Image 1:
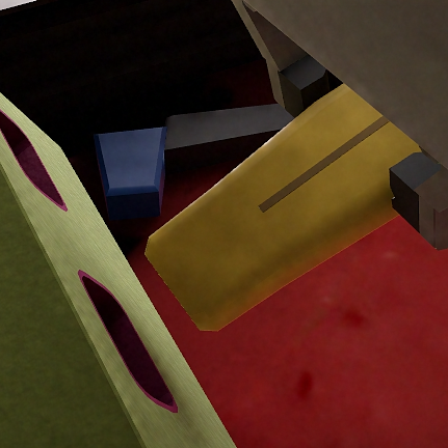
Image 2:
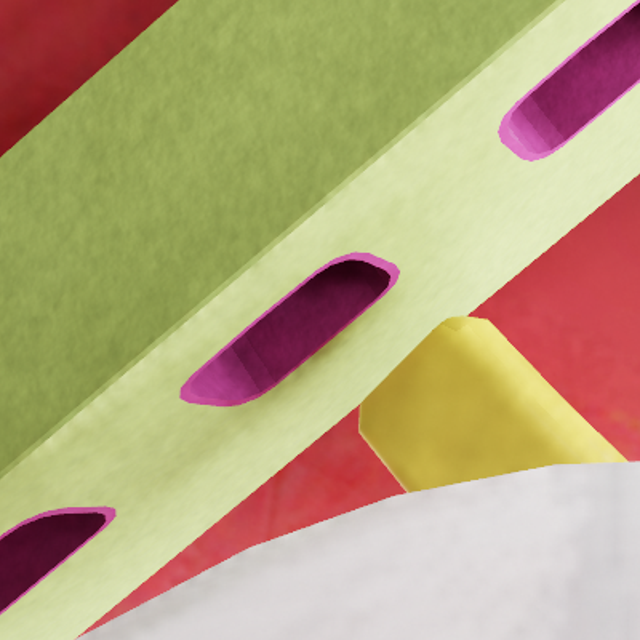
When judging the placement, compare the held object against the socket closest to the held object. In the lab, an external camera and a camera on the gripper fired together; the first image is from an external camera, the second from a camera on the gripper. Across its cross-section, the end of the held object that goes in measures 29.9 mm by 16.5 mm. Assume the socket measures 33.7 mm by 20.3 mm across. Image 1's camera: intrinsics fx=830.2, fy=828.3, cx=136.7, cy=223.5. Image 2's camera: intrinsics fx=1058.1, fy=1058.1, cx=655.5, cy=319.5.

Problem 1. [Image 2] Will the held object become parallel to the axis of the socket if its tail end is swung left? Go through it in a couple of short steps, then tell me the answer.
Leading end at (412, 360)
20 mm back along its center line: (491, 451)
If it were straight, that would be at (479, 457)
The difference has a component of 14.2 px right
At about 6.31 px/mm, that's 14.2 / 6.31 = 2.3 mm
Its tail end leans asin(2.3 / 20) = 7° that way, so its leading end points left
Answer: yes
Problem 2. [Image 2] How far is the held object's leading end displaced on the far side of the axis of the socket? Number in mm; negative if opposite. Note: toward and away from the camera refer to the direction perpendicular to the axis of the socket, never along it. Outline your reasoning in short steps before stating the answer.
Image 2: leading end at (412, 360), socket at (293, 332)
Image 1: leading end at (171, 291), socket at (126, 339)
Let g be the gap along the axis, d the offset away from image 2's camera, and s the offset to the right in image 2
s ≈ 12.9 mm
In image 2 it looks 13.9 mm out along the axis: 0.91 g + 0.42 d - 0.02 s = 13.9
In image 1 it looks -2.8 mm across the axis (down is positive): 0.75 d - 0.66 s = -2.8
Solving: g = 12.0 mm, d = 7.6 mm
Answer: 7.6
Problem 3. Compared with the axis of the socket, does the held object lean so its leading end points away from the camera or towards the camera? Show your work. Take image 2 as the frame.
If it were straight, the held object would be seen about 70° from end-on
It's seen about 77° from end-on
Its tail end leans 77 - 70 = 7° away from the camera, so its leading end points towards the camera
Answer: towards
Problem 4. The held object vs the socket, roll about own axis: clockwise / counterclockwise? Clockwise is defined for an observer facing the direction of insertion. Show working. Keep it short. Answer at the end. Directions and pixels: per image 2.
Across its leading end, its midline runs from (363, 409) to (462, 311)
Matched to the socket, that would run from (359, 410) to (464, 311)
So it's rolled about 7° counterclockwise
Answer: counterclockwise
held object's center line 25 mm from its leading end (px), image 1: (256, 230)
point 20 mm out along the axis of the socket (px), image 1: (199, 286)
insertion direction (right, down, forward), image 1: [-0.79, 0.60, 0.14]
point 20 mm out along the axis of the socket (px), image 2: (359, 432)
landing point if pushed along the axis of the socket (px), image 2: (373, 305)
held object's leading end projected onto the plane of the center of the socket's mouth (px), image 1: (131, 321)
